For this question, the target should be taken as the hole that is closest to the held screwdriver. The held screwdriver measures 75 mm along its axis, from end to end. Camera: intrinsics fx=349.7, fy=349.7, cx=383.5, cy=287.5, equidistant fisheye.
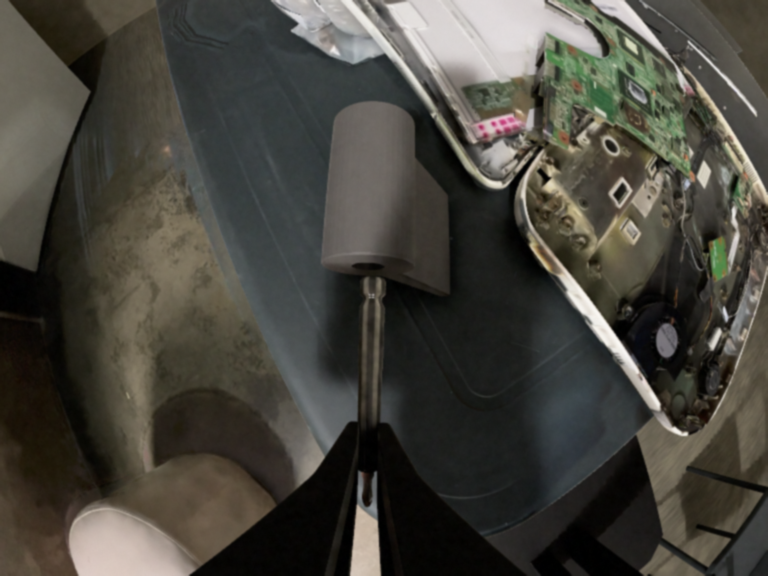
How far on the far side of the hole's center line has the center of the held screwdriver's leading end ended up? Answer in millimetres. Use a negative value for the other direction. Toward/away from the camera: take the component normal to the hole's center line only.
-4.0
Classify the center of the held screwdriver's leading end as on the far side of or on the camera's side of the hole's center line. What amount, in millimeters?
4.0 mm to the camera's side
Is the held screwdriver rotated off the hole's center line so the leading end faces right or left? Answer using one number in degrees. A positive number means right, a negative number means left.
0
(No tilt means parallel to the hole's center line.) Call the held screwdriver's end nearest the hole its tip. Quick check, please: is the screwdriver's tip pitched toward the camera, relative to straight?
Yes
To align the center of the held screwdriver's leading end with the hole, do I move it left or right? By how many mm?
1.7 mm left
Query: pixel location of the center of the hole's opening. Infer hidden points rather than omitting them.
(368,266)
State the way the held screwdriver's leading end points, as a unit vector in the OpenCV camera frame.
[0.03, -0.99, 0.12]
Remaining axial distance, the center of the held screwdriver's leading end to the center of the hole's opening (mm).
4.6 mm
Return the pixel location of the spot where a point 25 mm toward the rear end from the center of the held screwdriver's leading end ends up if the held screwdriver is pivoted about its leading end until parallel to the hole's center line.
(370,359)
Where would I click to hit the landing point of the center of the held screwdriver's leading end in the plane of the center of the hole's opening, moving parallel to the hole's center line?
(373,263)
